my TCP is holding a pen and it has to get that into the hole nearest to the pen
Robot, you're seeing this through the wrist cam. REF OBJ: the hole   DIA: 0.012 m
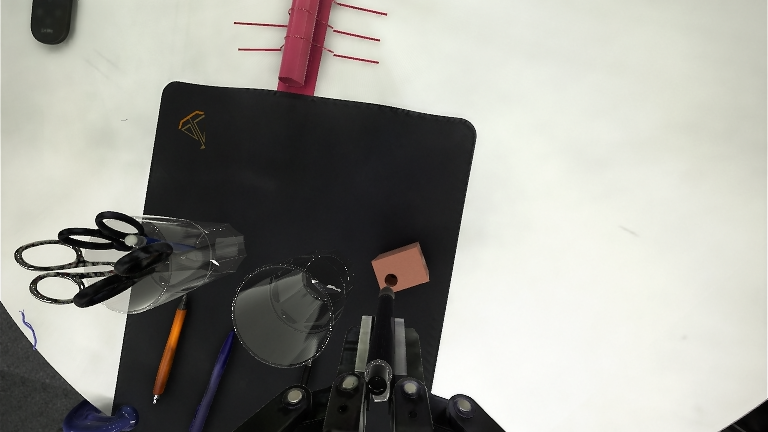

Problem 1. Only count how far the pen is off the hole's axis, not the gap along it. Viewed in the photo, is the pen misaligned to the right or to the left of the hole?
Right

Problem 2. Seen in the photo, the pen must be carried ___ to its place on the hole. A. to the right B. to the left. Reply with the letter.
B

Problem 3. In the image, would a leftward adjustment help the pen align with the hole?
Yes

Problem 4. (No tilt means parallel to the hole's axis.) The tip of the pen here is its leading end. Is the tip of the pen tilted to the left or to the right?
The tip is tilted to the left.

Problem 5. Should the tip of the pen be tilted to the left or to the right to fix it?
The tip should be tilted to the right.

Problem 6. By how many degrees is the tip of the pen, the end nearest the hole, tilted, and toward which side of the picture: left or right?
5.2° to the left

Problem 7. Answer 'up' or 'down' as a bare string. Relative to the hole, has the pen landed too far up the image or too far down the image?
up
